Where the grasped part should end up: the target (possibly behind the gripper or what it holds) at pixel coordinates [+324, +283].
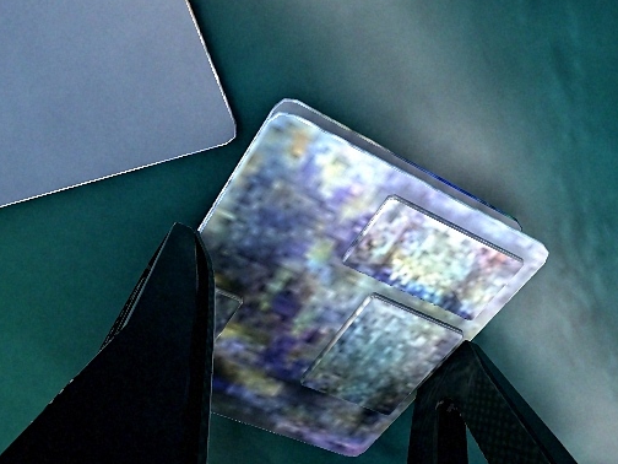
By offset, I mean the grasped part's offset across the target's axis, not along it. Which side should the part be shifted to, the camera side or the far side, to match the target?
The far side, 4.2 mm.
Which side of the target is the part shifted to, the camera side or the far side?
The camera side, 4.2 mm.
